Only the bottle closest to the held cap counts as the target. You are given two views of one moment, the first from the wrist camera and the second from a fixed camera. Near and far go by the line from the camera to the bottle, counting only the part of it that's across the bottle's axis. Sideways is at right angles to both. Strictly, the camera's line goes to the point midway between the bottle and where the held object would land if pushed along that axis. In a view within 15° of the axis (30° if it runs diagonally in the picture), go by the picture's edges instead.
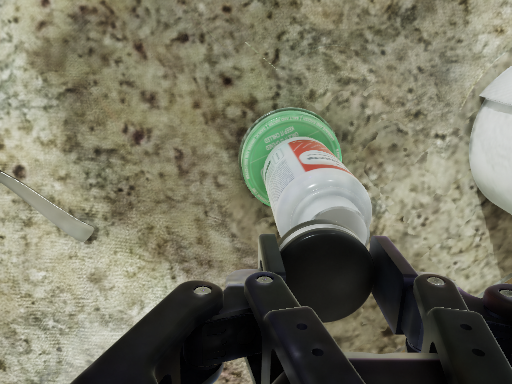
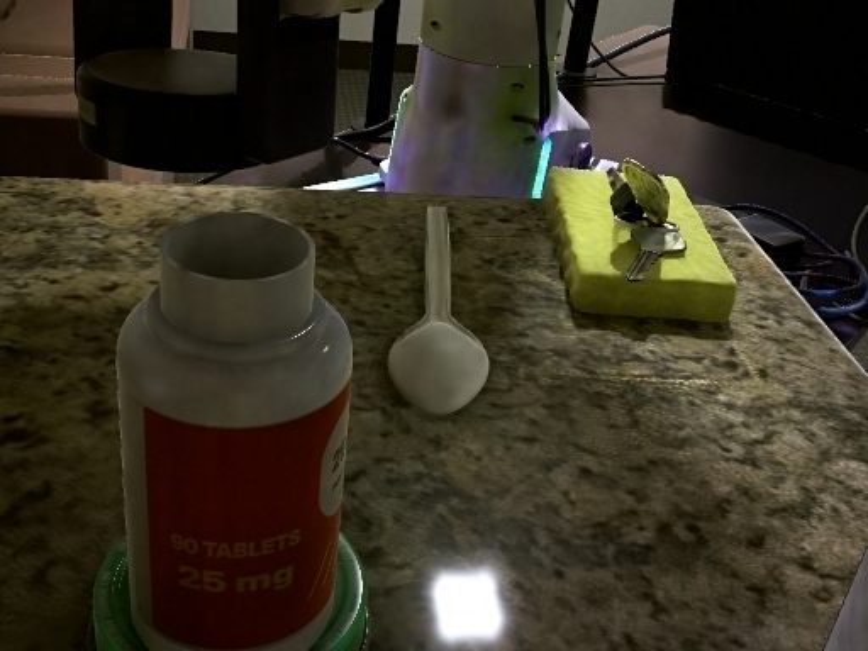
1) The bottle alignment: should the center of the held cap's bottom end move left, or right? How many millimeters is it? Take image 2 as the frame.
10.5 mm right
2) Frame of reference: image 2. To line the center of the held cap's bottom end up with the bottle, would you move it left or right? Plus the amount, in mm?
10.5 mm right
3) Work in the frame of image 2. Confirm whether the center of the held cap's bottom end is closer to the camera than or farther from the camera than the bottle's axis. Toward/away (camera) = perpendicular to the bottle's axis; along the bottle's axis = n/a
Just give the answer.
Farther
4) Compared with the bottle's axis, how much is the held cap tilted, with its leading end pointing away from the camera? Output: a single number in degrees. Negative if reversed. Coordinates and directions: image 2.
-5
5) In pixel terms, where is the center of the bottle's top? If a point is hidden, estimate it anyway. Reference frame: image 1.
(336, 237)
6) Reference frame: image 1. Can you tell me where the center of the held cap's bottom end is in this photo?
(318, 263)
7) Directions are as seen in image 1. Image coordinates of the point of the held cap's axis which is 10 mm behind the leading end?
(322, 274)
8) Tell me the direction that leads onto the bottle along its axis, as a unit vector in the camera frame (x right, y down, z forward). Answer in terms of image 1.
[-0.08, -0.35, 0.93]
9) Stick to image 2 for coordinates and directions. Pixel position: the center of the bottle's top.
(238, 244)
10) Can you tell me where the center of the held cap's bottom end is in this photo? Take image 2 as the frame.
(184, 141)
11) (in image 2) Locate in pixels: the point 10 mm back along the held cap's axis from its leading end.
(184, 92)
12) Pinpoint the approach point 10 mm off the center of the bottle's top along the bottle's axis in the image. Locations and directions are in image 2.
(238, 200)
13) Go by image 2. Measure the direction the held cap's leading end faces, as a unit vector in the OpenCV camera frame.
[-0.10, 0.89, 0.44]
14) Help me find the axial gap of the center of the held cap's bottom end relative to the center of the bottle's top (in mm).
19.3
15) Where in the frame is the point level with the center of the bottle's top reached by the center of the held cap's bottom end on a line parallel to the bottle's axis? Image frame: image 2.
(186, 228)
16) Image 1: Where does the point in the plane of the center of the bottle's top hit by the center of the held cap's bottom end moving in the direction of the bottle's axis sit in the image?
(309, 242)
